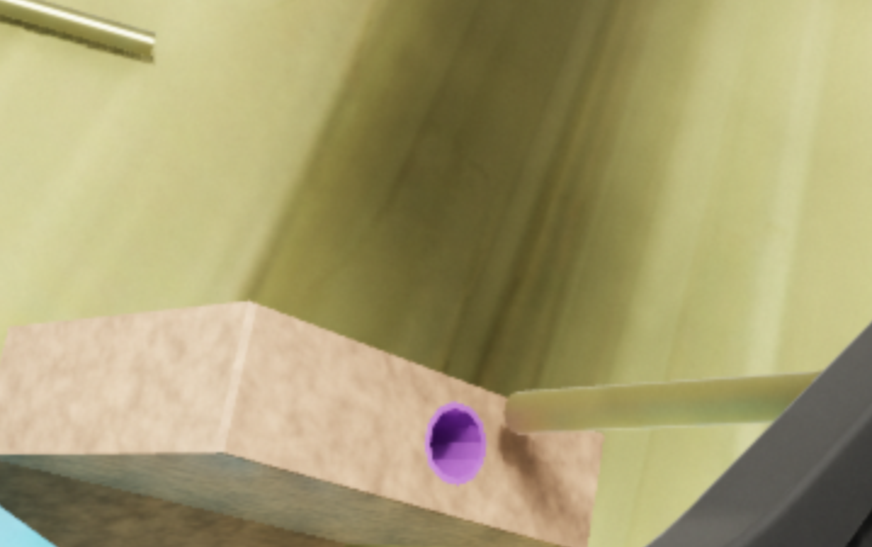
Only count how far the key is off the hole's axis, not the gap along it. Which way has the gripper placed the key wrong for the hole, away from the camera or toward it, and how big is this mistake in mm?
Away from the camera, 5.5 mm.
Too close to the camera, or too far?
Too far.
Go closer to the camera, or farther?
Closer.
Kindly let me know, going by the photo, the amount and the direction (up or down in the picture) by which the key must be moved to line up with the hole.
Down, 3.0 mm
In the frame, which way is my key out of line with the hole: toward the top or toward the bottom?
top
